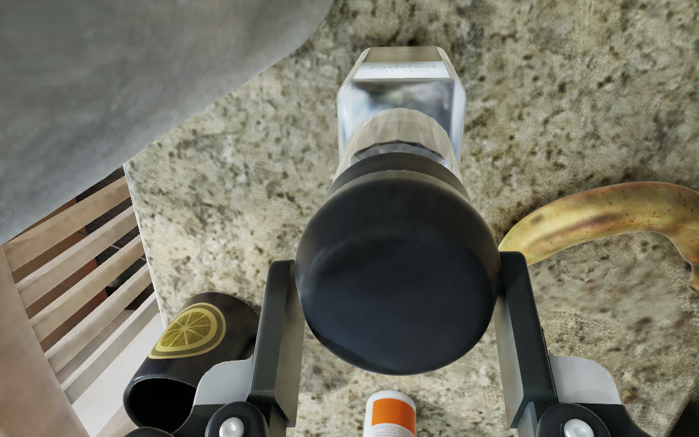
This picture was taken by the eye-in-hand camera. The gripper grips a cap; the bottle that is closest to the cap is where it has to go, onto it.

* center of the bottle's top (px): (395, 206)
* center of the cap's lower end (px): (396, 224)
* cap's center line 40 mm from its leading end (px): (394, 304)
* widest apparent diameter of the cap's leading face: 152 px
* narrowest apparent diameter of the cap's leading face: 133 px
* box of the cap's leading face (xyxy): [321, 151, 473, 285]
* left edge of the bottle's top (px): (330, 203)
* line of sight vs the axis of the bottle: 26.8°
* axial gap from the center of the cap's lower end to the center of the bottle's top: 7 mm
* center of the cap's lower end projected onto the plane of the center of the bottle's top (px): (396, 214)

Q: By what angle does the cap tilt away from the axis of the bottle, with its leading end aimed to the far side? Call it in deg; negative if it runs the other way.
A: 1.1

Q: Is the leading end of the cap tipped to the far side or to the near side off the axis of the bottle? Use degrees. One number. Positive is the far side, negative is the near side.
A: 1.1

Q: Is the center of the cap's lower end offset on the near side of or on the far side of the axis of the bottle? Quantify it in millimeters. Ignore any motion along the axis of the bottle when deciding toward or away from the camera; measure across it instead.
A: far side, 3 mm

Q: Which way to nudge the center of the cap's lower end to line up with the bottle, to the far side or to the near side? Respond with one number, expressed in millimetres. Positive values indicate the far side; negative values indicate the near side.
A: -3

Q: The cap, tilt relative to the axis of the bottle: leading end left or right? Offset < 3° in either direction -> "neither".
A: neither

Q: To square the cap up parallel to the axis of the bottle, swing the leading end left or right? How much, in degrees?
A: right, 0.9°
